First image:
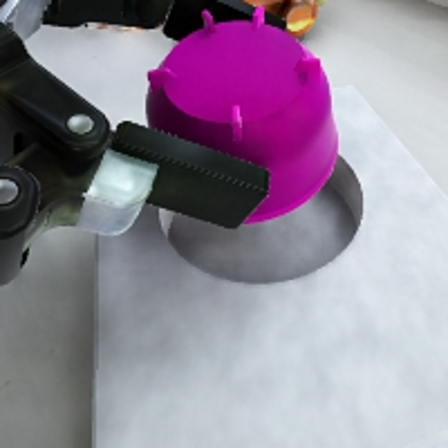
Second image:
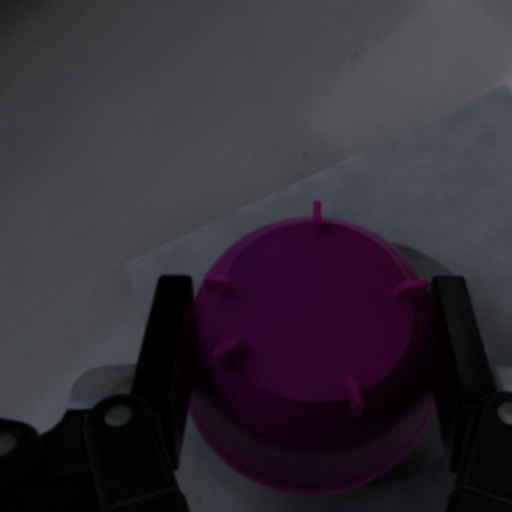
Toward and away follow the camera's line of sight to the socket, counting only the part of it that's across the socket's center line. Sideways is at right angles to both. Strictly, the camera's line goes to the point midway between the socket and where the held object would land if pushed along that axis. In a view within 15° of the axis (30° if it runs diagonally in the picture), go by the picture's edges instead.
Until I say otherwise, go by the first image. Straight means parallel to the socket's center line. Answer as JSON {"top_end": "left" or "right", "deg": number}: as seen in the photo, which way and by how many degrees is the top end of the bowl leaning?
{"top_end": "left", "deg": 2}
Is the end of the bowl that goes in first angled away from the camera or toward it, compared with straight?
away
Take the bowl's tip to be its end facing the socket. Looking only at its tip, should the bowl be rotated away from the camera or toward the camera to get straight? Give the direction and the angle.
Toward the camera, 12°
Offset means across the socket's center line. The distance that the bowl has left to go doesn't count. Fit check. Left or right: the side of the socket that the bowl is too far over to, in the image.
Left
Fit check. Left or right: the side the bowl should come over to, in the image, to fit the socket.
Right
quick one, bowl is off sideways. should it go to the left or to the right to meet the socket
to the right
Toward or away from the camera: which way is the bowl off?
Away from the camera
